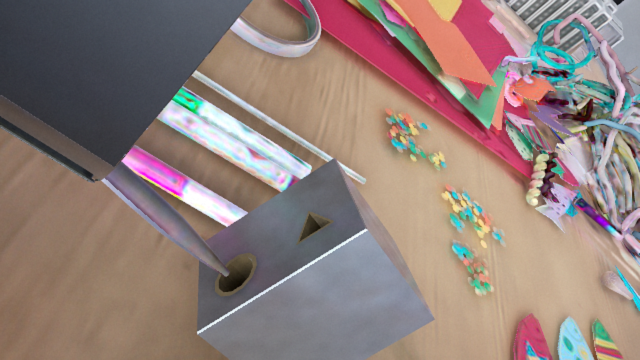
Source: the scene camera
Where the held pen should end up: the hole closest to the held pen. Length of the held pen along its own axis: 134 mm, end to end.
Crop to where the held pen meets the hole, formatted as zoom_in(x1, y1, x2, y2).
zoom_in(130, 170, 280, 320)
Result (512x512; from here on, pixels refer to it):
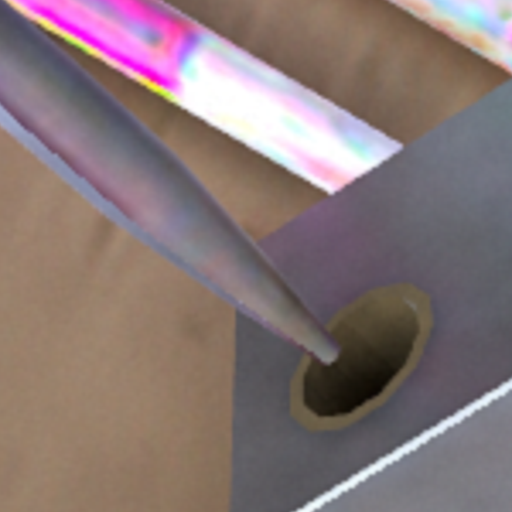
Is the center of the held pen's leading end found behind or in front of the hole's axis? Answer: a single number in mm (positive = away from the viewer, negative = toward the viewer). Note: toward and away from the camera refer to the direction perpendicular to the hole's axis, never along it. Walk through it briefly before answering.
Leading end at (330, 354), hole at (360, 355)
Gap along the axis ≈ 0.8 mm
Pushed straight in, it lands at (337, 360)
Its miss has a component of 13.2 px away from the viewer
Scale that way ≈ 6.66 px/mm
Offset = 13.2 / 6.66 = 2.0 mm
So: 2.0
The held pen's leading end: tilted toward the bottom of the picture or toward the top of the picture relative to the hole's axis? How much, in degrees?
up, 1 degree
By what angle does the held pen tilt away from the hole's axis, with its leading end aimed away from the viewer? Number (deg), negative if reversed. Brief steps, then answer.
If it were straight, the held pen would be seen about 57° from end-on
It's seen about 58° from end-on
Its tail end leans 58 - 57 = 1° away from the viewer, so its leading end points toward the viewer
So: -1
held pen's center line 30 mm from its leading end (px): (70, 120)
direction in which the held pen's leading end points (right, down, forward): [0.53, 0.67, 0.52]
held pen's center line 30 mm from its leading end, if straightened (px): (75, 116)
